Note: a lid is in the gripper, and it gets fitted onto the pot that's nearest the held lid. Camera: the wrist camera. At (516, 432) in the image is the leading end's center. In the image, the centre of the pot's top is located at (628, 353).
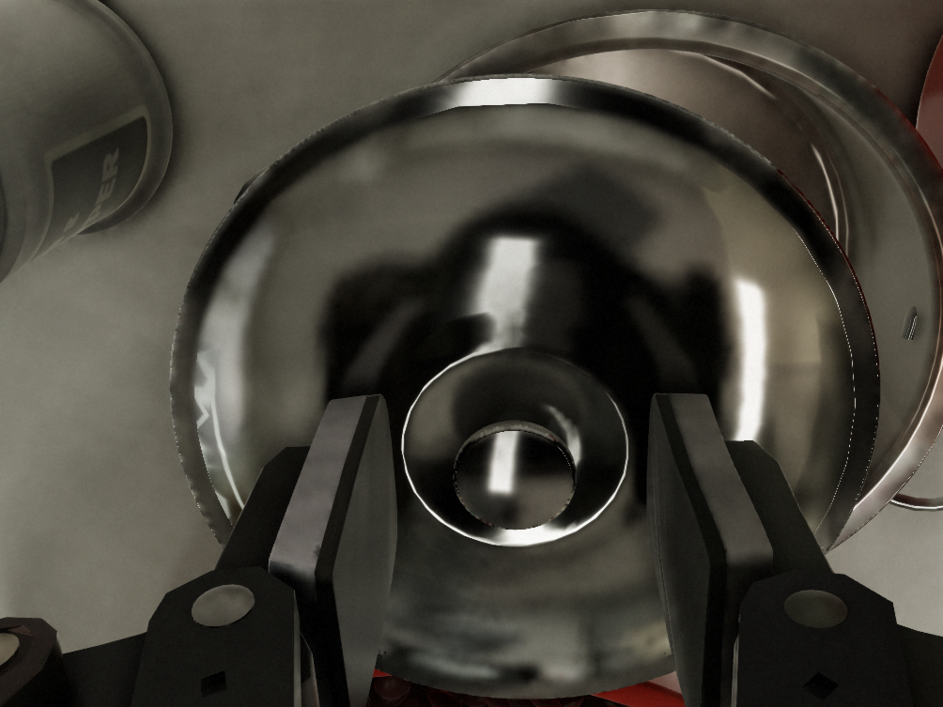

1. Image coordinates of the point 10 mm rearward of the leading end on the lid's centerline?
(514, 472)

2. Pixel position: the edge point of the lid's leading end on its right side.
(877, 419)

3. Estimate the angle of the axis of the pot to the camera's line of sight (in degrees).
26

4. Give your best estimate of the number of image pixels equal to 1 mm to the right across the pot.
6.7

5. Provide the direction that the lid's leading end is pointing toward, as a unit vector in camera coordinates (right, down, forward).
[0.07, -0.43, 0.90]

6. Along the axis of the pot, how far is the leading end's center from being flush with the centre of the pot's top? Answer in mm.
21.8 mm

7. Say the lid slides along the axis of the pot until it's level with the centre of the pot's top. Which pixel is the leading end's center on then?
(521, 361)

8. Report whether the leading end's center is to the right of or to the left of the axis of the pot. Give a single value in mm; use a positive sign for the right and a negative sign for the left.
-16.3

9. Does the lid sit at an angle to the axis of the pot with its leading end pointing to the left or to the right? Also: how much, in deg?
1° left

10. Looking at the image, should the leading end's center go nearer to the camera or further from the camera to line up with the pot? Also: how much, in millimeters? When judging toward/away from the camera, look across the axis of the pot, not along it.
0.7 mm nearer

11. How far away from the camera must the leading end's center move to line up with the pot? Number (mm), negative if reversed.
-0.7
